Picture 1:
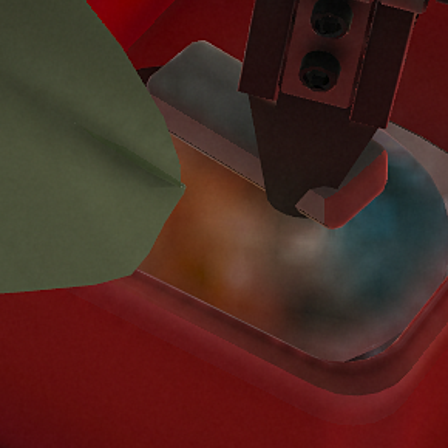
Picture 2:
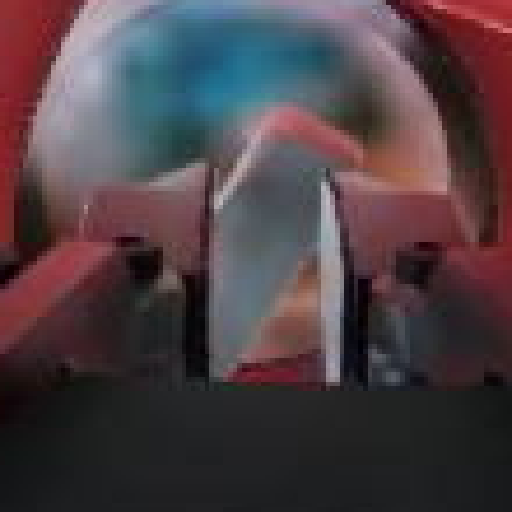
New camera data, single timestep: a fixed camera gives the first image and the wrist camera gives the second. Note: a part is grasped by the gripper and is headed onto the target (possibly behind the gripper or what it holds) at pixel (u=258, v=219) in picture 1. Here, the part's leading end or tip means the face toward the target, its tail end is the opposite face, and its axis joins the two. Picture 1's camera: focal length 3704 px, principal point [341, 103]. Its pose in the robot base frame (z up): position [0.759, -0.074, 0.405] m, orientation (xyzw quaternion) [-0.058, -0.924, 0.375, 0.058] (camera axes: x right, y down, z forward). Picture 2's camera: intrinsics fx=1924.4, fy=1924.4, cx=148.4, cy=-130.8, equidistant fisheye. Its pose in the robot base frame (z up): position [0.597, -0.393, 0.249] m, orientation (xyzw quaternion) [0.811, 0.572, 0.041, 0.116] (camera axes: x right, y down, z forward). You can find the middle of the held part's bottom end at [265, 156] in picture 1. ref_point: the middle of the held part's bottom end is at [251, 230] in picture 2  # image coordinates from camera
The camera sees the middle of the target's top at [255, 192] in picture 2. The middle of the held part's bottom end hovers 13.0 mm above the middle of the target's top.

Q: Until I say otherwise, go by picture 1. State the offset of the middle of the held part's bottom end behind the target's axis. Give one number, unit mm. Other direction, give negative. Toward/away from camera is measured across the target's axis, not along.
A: 0.3

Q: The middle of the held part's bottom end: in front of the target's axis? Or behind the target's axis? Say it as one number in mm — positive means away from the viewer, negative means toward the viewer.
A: 0.3

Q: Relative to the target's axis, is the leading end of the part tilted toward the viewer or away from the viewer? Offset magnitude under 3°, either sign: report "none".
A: none
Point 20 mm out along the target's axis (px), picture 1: [265, 122]
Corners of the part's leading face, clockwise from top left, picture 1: [142, 122], [198, 76], [391, 190], [335, 239]
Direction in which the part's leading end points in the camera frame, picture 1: [-0.01, 0.71, 0.70]
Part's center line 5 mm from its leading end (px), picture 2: [250, 249]
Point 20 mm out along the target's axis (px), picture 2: [253, 256]
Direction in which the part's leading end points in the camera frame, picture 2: [0.07, -0.29, 0.95]
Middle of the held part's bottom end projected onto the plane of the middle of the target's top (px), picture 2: [253, 190]
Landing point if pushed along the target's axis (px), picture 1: [261, 218]
